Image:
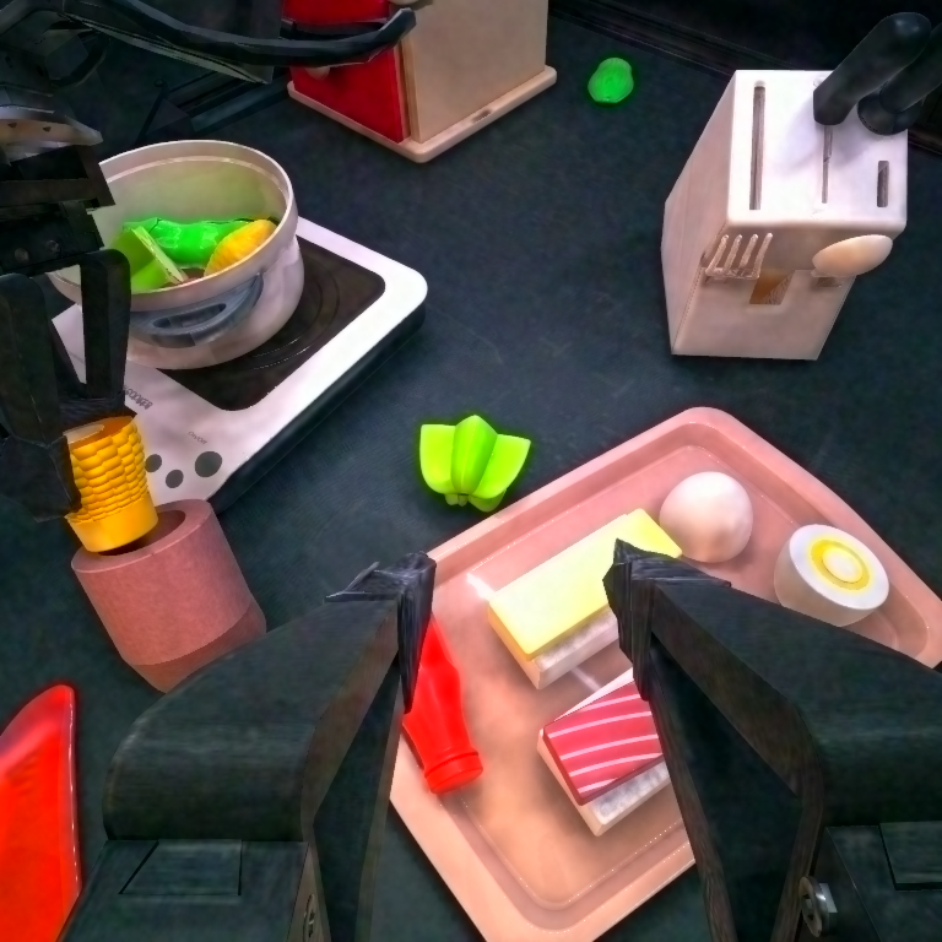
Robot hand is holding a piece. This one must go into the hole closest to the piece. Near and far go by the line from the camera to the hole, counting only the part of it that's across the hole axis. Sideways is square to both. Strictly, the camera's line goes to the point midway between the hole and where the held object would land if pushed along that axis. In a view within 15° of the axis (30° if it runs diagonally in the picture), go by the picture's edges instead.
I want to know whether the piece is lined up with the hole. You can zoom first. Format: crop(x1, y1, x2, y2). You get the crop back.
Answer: crop(40, 370, 270, 600)
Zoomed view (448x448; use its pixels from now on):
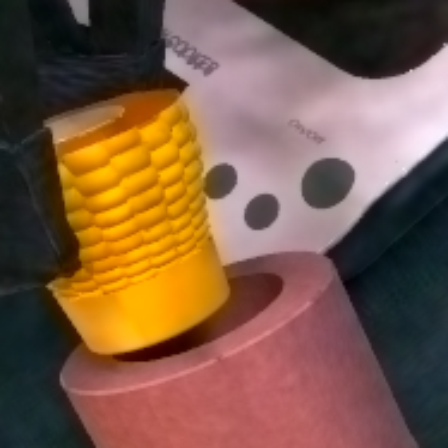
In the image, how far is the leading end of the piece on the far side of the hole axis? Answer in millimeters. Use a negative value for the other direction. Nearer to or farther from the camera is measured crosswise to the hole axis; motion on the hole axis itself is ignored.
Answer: -2.0
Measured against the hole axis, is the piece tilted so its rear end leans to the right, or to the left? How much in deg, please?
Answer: 1° right
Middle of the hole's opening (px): (199, 315)
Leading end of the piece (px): (161, 319)
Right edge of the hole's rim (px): (284, 278)
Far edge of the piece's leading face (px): (152, 300)
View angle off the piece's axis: 72°
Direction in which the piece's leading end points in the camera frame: [0.24, 0.90, 0.38]
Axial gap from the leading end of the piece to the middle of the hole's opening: 3.1 mm
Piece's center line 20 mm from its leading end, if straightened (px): (113, 225)
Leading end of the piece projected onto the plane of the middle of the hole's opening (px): (168, 333)
